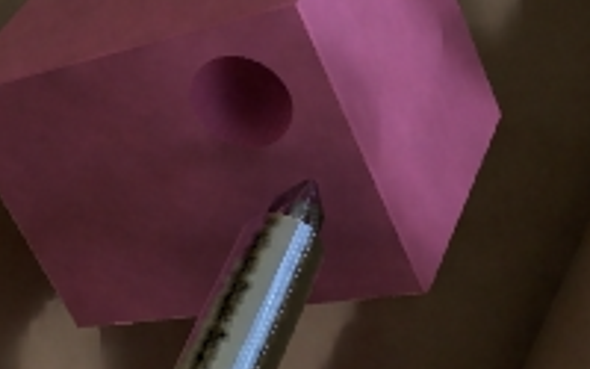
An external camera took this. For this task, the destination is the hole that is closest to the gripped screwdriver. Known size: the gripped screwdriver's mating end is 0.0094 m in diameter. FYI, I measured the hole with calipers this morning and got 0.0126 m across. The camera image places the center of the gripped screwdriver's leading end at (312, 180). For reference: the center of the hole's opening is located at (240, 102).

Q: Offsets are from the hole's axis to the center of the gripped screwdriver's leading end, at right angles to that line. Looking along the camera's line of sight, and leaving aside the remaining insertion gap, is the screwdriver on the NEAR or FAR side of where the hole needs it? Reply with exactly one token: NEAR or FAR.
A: FAR
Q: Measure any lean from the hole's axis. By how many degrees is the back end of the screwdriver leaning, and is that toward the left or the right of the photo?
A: 3°, toward the right.
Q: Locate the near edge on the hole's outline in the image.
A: (261, 63)
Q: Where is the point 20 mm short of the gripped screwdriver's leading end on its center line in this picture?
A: (258, 298)
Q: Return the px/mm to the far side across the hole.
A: 6.8
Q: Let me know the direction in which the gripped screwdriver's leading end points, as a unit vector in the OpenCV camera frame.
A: [0.44, -0.66, 0.60]
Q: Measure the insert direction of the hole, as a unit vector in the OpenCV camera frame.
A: [0.47, -0.63, 0.62]
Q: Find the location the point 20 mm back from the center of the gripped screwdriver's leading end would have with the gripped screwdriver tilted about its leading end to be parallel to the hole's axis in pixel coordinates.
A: (252, 290)
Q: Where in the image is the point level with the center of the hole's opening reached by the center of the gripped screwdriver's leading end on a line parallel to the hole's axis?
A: (322, 161)
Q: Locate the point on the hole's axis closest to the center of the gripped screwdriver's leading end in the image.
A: (228, 121)
